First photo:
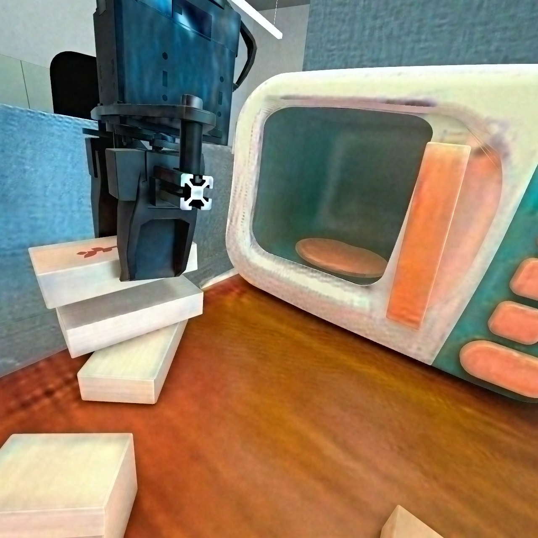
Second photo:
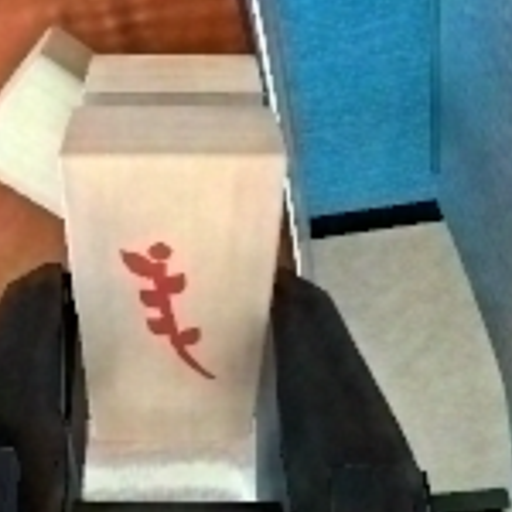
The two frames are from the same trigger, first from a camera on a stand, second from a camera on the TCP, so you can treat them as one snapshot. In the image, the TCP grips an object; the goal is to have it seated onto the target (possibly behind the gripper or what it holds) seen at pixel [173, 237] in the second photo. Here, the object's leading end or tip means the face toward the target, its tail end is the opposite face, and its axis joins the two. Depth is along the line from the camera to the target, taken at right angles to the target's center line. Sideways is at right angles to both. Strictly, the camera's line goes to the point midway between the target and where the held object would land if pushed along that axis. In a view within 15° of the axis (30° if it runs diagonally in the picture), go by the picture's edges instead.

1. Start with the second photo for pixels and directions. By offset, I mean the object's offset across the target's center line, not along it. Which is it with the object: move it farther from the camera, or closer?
Move it farther from the camera, 4 mm.
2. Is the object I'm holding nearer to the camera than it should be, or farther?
It's nearer than it should be.
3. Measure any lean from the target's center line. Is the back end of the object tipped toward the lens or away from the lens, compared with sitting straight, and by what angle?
Toward the lens, 4°
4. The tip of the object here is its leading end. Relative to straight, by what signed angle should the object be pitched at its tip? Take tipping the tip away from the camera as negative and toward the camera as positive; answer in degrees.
+4°
